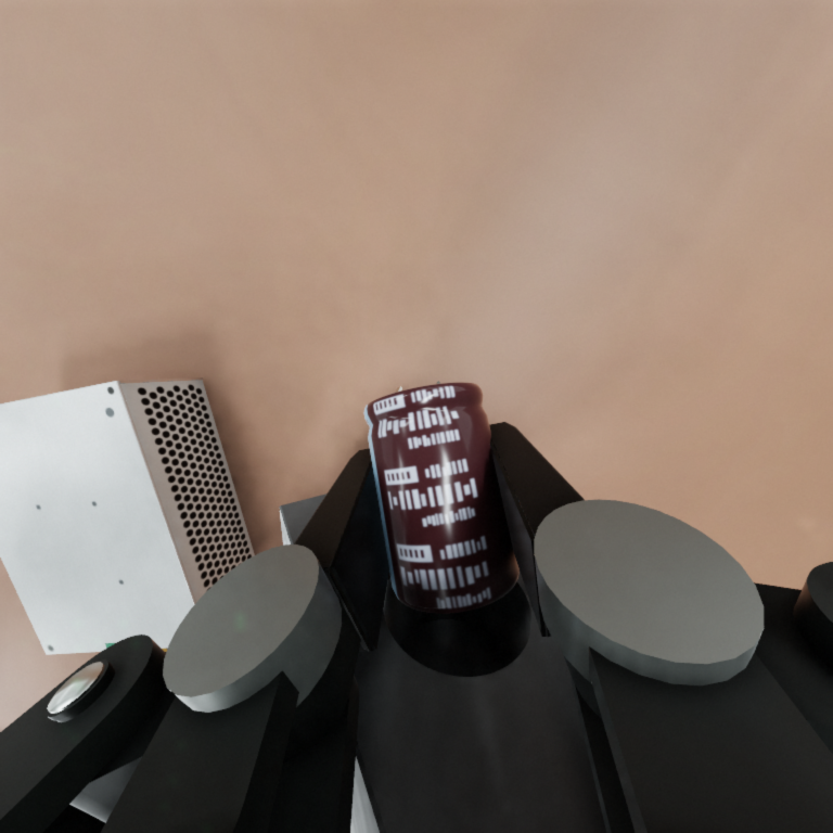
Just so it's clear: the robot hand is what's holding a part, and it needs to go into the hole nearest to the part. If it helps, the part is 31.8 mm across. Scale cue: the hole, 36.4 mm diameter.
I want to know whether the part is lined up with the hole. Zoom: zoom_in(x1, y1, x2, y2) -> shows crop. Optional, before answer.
zoom_in(280, 310, 750, 780)
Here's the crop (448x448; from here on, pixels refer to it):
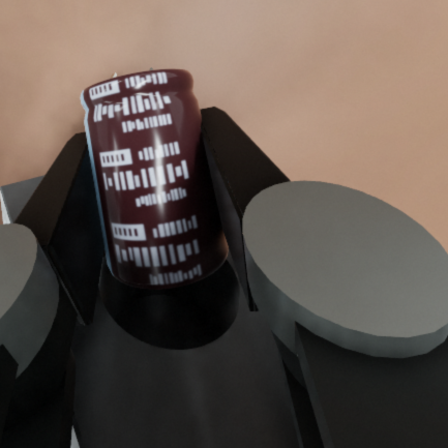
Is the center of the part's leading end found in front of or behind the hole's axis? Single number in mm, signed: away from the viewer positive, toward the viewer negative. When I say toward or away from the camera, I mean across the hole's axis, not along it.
0.2
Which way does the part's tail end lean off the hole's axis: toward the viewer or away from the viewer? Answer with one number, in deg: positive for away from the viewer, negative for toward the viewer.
15
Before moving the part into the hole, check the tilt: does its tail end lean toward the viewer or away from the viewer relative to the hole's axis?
Away
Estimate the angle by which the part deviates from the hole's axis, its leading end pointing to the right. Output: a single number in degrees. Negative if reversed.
12
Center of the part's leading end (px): x=167, y=253
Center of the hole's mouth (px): x=166, y=272
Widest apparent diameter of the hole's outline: 145 px
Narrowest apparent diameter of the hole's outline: 118 px
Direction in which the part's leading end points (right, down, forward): [0.18, 0.98, -0.11]
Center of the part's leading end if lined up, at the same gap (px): x=167, y=253
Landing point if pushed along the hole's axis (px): x=166, y=272
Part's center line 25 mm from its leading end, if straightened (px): x=168, y=164
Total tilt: 19 deg
